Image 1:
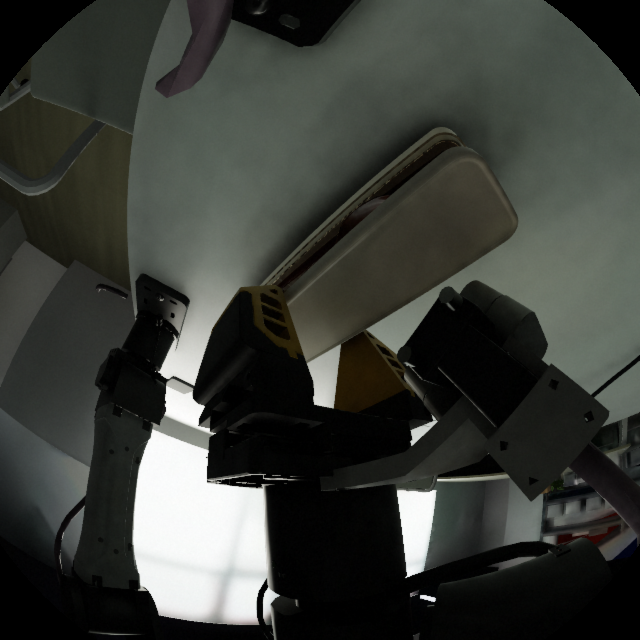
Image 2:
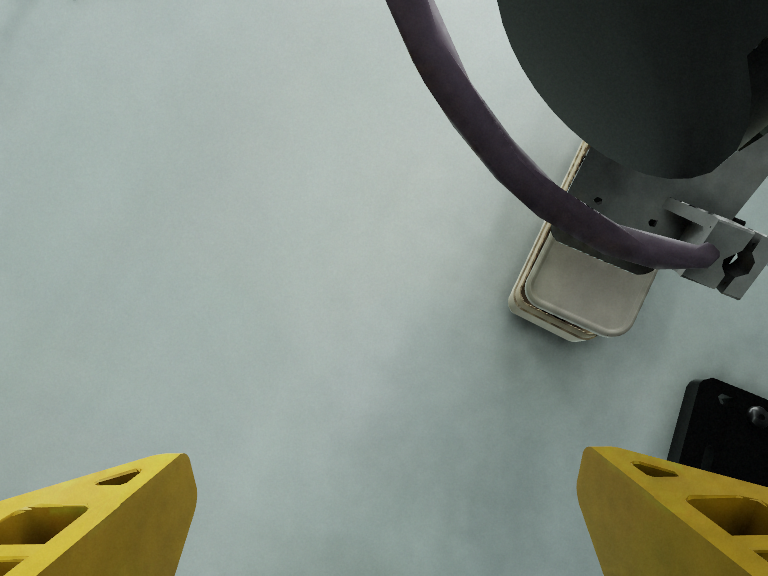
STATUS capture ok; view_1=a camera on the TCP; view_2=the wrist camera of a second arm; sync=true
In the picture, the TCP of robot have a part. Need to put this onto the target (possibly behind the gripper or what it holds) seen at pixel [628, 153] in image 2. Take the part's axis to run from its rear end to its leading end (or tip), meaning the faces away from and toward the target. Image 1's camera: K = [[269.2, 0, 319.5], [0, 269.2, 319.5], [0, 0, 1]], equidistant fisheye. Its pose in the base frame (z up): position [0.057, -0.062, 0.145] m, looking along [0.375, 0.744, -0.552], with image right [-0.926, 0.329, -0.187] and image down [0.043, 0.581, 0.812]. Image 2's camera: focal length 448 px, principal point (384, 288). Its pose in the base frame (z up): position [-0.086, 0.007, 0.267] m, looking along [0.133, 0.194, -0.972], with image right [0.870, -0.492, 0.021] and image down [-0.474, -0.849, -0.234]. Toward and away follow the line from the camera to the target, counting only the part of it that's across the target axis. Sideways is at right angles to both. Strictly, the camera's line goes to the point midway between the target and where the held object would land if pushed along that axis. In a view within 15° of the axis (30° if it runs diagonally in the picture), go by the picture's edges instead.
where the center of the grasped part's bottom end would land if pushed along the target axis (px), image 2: (629, 156)
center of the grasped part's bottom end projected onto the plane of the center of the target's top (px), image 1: (326, 278)
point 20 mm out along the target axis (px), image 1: (320, 304)
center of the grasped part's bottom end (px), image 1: (317, 314)
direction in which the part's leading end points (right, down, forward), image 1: [-0.02, -0.83, 0.56]
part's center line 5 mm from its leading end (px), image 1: (318, 321)
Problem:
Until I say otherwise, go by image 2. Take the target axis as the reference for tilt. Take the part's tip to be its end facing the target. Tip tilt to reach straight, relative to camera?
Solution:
9.8° toward the camera.
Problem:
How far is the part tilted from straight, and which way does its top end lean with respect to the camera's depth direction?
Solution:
9.8 degrees, top end toward the camera
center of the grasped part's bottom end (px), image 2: (659, 127)
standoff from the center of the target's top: 29.7 mm
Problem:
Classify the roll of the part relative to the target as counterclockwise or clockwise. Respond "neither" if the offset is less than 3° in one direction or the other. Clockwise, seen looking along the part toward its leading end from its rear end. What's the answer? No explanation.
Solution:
neither
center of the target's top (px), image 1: (326, 280)
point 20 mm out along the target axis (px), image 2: (648, 134)
